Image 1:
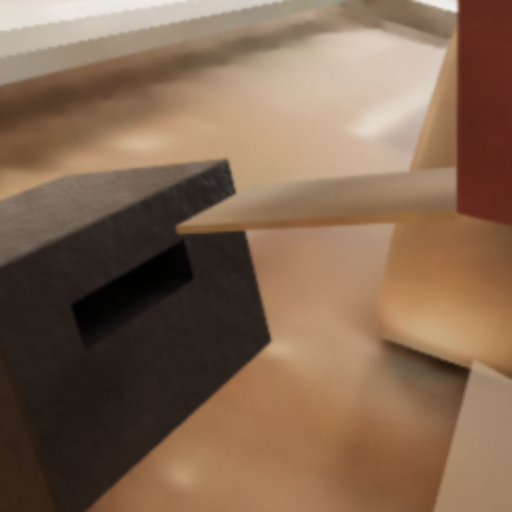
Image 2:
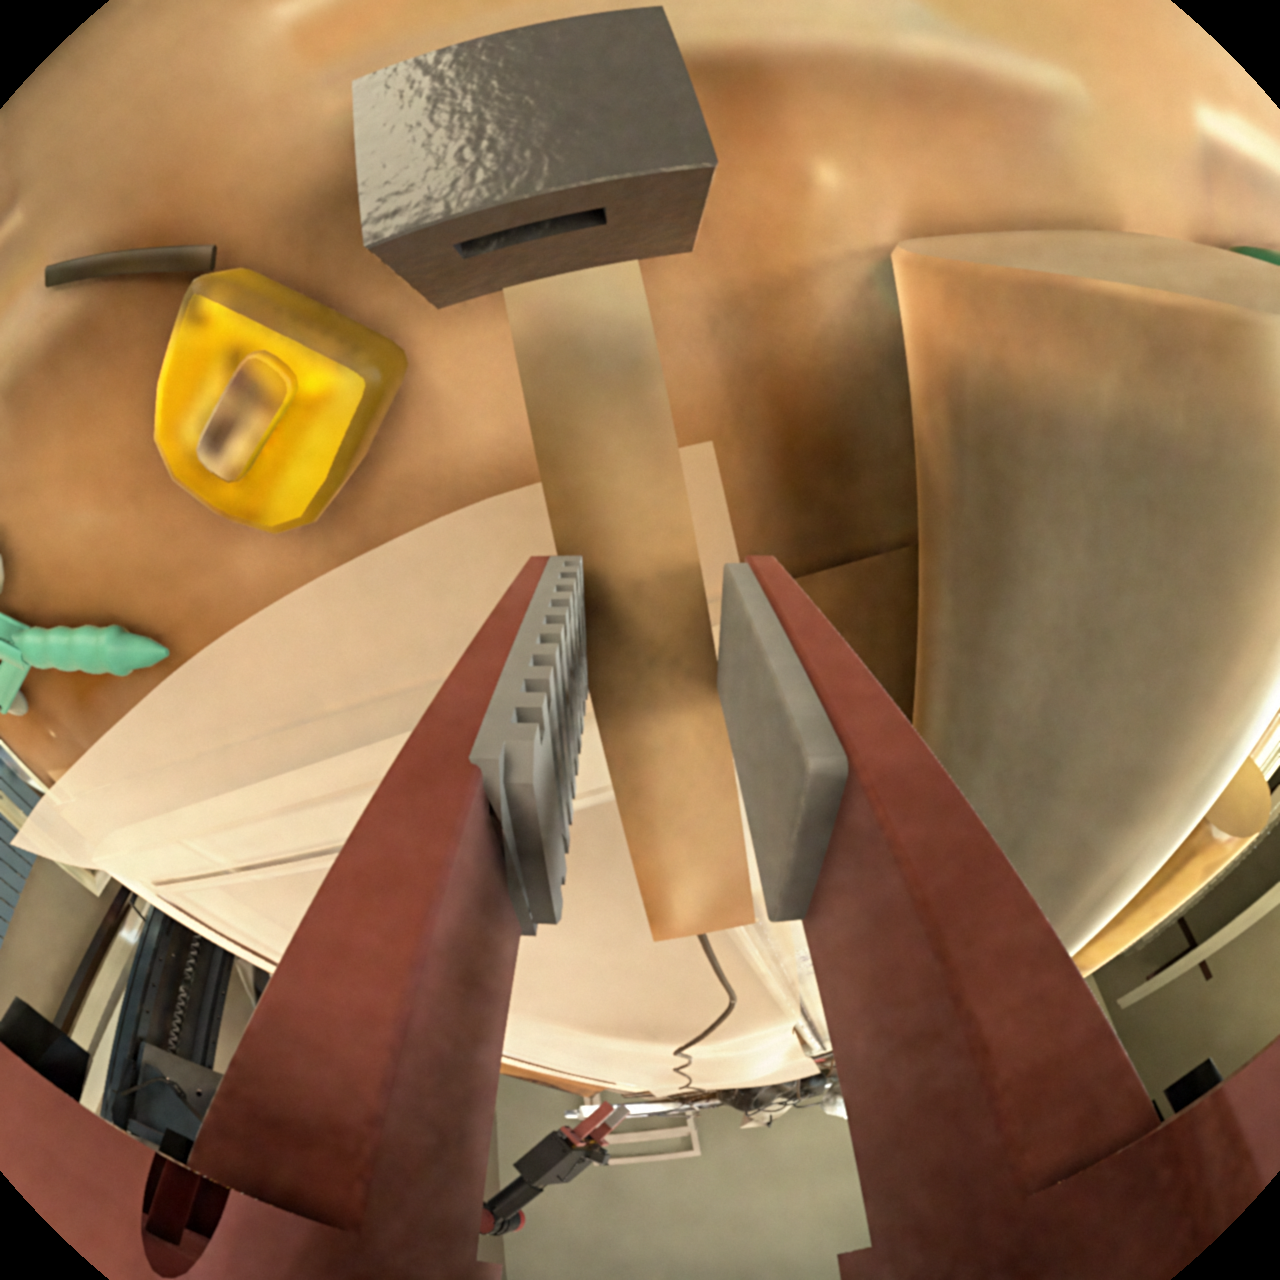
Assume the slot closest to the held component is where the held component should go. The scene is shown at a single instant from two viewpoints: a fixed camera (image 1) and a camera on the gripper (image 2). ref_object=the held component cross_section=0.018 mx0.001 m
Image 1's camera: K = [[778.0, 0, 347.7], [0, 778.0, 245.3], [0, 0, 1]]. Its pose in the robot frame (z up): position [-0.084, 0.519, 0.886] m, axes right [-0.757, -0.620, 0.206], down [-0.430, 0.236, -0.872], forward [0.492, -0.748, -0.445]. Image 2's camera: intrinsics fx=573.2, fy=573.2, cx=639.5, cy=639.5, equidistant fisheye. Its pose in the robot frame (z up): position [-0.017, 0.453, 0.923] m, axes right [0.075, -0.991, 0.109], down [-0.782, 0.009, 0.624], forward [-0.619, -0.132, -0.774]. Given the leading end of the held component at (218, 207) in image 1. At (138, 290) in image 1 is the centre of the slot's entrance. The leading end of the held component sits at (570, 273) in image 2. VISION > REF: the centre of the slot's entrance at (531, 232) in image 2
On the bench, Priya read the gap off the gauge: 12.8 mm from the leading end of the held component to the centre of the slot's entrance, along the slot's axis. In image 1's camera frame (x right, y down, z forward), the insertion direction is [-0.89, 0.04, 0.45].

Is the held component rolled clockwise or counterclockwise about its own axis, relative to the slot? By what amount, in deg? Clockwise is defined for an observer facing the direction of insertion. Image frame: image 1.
0°
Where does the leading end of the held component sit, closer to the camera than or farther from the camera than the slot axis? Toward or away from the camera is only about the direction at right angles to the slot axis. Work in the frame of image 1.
Farther
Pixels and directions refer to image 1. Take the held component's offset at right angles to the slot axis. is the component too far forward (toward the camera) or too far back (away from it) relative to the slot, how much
too far back, 1 mm
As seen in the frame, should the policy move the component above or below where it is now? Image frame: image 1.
Below
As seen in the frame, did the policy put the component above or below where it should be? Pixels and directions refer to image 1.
Above
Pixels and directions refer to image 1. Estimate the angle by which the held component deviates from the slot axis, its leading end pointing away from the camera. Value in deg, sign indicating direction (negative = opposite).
0
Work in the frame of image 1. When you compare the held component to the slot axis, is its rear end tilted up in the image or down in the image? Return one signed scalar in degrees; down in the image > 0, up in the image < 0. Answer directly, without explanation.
0
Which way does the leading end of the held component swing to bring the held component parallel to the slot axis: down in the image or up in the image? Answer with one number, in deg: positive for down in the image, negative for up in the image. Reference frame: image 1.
0
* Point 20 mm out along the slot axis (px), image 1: (263, 288)
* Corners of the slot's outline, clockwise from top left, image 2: (452, 244), (605, 206), (607, 224), (463, 259)
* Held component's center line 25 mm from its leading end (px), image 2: (606, 450)
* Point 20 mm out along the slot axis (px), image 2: (554, 346)
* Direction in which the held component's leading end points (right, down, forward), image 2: [-0.20, -0.95, -0.25]
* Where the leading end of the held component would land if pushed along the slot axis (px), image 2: (553, 196)
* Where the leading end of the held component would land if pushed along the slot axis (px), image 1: (141, 212)
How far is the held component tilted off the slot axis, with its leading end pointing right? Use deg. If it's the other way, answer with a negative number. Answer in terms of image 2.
0
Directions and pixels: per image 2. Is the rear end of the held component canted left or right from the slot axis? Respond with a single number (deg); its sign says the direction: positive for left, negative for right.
0
